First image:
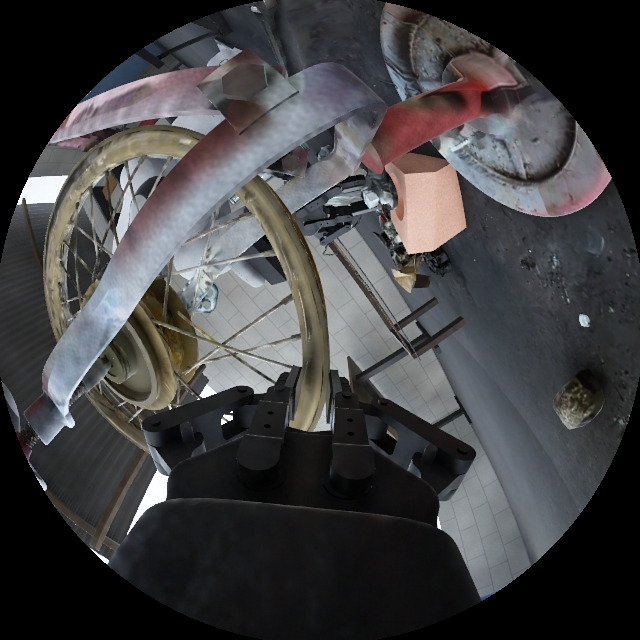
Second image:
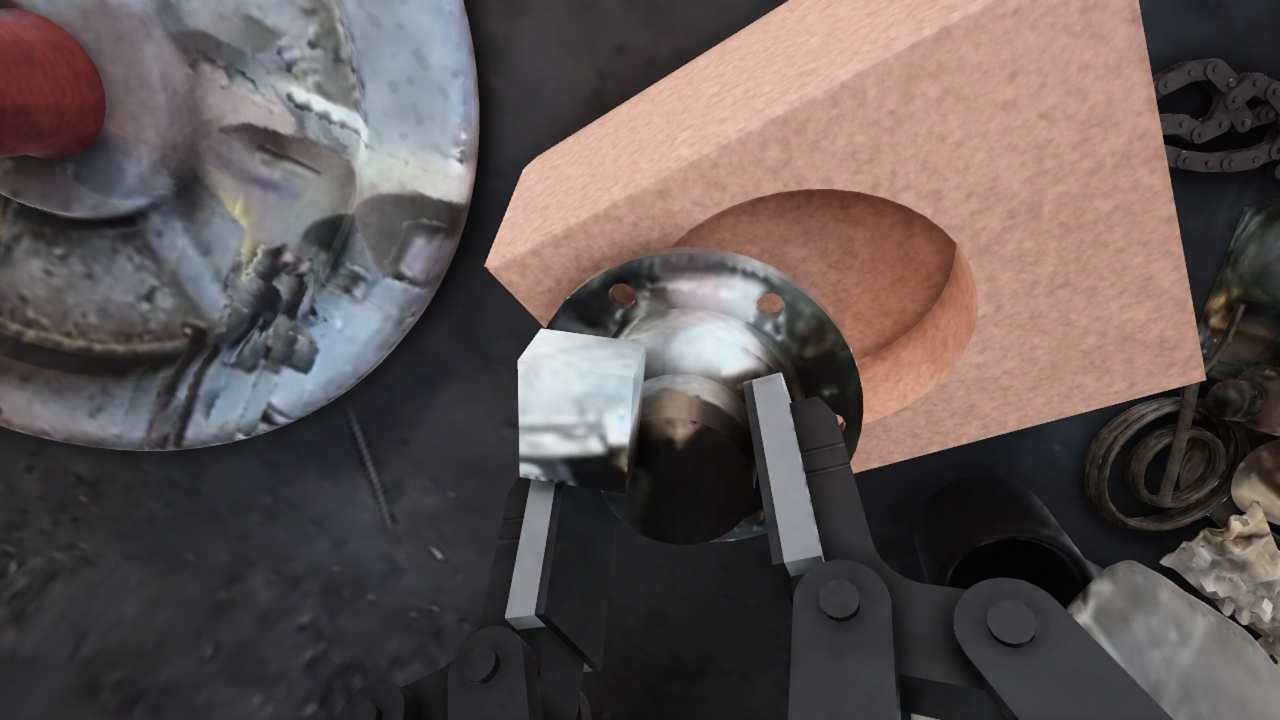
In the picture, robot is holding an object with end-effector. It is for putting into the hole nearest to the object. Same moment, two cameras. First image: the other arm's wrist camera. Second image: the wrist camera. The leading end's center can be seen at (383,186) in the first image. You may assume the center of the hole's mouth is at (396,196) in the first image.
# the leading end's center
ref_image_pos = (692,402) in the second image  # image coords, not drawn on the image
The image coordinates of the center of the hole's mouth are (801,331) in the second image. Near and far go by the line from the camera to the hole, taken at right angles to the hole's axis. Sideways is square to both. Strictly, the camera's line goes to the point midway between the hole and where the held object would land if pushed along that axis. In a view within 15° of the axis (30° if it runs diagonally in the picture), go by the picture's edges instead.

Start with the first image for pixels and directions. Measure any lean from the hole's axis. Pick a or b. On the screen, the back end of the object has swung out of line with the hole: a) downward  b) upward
a
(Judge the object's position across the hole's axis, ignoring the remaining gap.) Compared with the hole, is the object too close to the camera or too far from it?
Too close
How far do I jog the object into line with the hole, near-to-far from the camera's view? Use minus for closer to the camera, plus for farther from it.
+16.6 mm
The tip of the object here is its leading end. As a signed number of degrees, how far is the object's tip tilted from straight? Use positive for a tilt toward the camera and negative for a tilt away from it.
-14°
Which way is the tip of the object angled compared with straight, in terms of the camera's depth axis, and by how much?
Away from the camera, 14°
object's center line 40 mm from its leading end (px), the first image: (359,196)
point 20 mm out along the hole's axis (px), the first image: (383,198)
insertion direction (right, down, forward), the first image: [0.97, -0.16, -0.21]
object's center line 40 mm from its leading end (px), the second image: (666,522)
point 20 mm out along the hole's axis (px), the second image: (806,397)
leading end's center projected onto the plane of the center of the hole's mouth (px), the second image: (696,341)
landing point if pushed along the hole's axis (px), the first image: (396,185)
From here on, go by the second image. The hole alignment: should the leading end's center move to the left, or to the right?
right
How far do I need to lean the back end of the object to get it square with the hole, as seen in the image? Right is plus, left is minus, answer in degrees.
2°
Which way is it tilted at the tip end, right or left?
right
